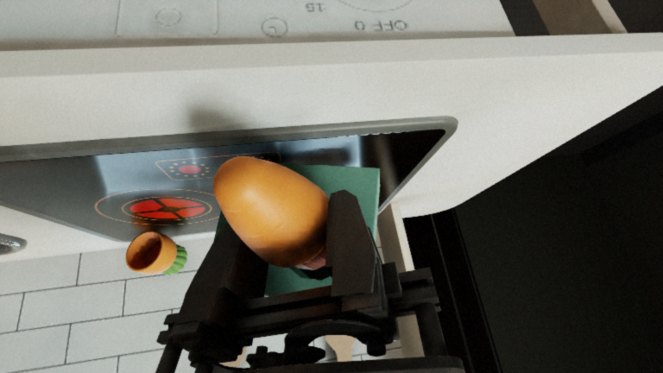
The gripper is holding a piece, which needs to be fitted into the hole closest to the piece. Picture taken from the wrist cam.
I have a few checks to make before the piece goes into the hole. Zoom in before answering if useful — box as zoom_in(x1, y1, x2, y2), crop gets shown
zoom_in(200, 90, 410, 300)
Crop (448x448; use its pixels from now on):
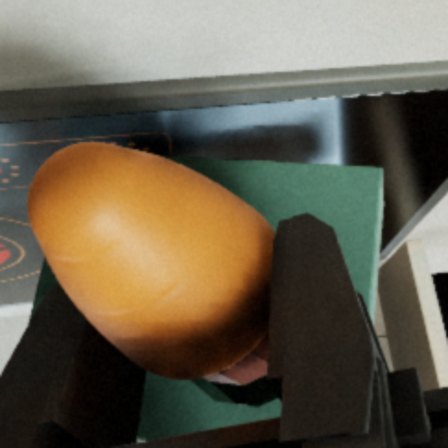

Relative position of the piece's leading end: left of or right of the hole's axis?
left

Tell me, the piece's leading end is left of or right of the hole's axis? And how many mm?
1.3 mm left

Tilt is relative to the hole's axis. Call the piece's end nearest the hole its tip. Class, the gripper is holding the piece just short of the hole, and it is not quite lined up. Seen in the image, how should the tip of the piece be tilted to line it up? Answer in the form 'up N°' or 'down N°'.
up 8°

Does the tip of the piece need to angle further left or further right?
Further left

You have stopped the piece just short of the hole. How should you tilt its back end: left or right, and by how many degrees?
Right, 9°
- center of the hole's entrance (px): (248, 320)
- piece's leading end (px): (239, 313)
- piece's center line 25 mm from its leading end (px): (192, 276)
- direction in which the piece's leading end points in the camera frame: [0.31, 0.43, 0.85]

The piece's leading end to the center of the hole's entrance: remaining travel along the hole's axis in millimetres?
Unclear from nearly end-on: about 0 to 10 mm. A look from the side would help.
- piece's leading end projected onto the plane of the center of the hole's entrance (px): (242, 315)
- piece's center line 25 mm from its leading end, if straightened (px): (210, 293)
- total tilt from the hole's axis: 12 degrees
